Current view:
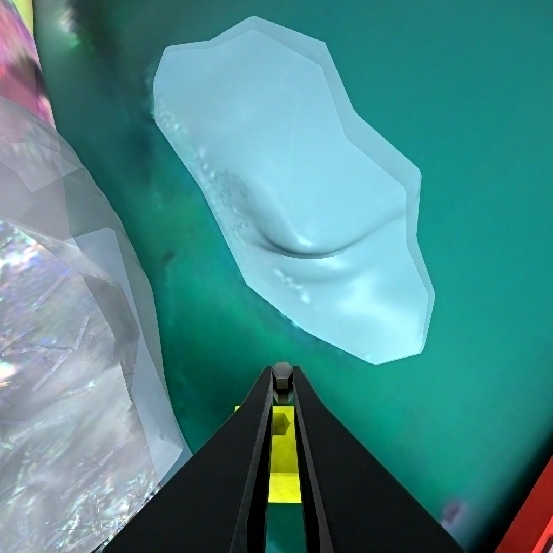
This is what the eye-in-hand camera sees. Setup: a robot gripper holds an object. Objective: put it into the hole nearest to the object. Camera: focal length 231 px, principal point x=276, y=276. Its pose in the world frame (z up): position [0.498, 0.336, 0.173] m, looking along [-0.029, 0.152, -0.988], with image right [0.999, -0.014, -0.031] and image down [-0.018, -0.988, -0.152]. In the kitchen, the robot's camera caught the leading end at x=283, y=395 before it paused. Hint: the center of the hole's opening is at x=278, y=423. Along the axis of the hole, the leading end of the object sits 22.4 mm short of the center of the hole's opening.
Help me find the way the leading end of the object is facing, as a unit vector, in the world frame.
[0.01, -0.77, -0.64]

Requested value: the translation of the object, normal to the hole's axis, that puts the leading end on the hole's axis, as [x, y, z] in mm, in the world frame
[-3.2, 0.2, -0.4]

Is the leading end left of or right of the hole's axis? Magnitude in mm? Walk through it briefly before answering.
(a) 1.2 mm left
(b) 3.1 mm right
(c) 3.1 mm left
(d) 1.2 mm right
Leading end at x=283, y=395, hole at x=278, y=423
Gap along the axis ≈ 22.4 mm
Pushed straight in, it lands at x=283, y=424
Its miss has a component of 5.9 px right
Scale that way ≈ 1.89 px/mm
Offset = 5.9 / 1.89 = 3.1 mm
So: b

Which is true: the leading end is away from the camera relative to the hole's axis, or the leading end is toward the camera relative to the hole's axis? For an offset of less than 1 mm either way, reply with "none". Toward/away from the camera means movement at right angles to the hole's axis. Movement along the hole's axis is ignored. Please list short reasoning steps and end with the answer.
Leading end at x=283, y=395, hole at x=278, y=423
Gap along the axis ≈ 22.4 mm
Pushed straight in, it lands at x=283, y=424
Its miss has a component of 1.0 px toward the camera
Scale that way ≈ 1.91 px/mm
Offset = 1.0 / 1.91 = 0.5 mm
So: none

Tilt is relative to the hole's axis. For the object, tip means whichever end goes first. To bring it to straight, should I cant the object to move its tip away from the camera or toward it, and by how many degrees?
Tip toward the camera, 5°

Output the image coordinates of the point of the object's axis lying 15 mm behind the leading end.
x=282, y=376

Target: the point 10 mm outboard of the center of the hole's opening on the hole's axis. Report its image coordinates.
x=277, y=411

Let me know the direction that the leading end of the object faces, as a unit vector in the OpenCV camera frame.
[0.04, 0.86, 0.51]

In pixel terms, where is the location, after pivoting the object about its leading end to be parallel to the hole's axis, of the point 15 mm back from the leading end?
x=282, y=373
